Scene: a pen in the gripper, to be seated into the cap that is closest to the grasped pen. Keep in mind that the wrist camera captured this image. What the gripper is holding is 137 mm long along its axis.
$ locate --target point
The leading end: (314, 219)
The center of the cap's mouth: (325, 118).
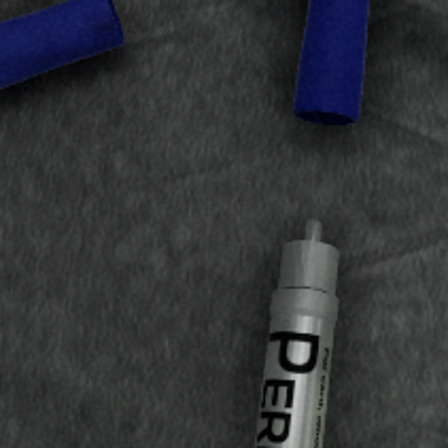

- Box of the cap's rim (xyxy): [297, 110, 354, 125]
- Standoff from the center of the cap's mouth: 25.8 mm
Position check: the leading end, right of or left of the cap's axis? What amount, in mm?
0.3 mm right
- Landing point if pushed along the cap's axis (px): (327, 114)
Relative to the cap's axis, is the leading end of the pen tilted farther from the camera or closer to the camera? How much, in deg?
16° farther
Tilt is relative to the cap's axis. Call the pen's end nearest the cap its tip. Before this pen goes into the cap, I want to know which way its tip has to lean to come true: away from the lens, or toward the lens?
Toward the lens
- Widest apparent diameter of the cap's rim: 58 px
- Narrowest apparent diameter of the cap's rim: 12 px
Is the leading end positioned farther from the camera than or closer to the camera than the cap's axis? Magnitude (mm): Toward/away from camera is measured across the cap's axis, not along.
Unclear from this view: probably between 9.0 mm closer and 1.0 mm farther. A closer look or another angle would help.
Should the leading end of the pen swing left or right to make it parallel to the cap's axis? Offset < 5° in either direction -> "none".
none
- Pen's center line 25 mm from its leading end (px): (303, 320)
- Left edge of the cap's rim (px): (296, 114)
